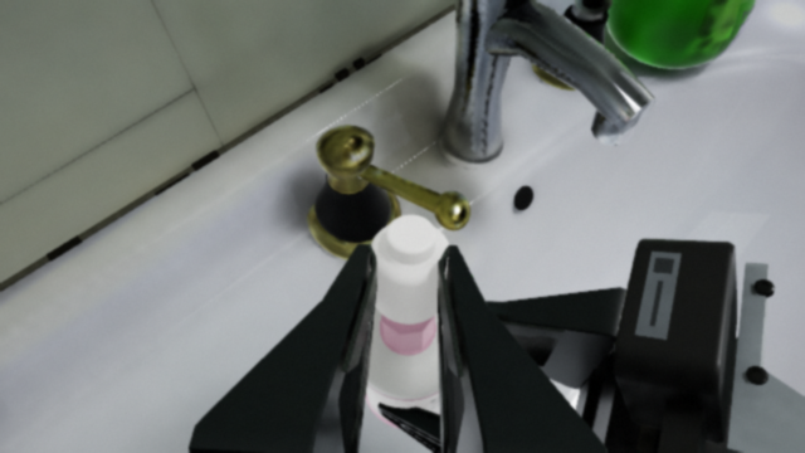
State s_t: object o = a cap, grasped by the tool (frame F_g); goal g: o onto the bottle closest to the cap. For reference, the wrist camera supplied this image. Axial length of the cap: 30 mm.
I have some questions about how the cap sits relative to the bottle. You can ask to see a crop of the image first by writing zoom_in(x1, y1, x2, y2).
zoom_in(300, 190, 470, 360)
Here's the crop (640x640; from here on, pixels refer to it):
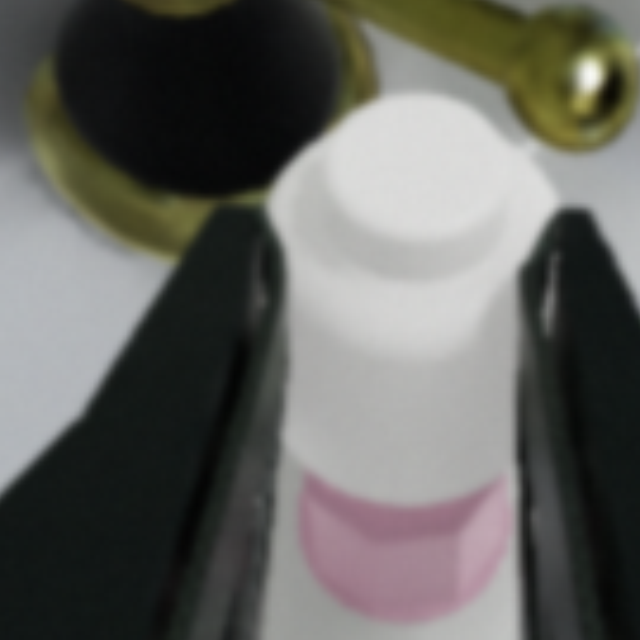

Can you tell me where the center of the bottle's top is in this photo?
x=401, y=444

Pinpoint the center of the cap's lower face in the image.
x=407, y=382

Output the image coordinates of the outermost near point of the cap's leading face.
x=411, y=505

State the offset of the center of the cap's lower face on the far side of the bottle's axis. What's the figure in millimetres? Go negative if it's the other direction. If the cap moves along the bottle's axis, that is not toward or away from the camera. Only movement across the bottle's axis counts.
4

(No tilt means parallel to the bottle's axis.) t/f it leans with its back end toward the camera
false

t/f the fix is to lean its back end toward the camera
true

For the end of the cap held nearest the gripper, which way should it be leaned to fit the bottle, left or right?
left

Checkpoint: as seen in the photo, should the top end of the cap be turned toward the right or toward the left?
left

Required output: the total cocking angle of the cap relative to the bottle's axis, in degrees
11 degrees
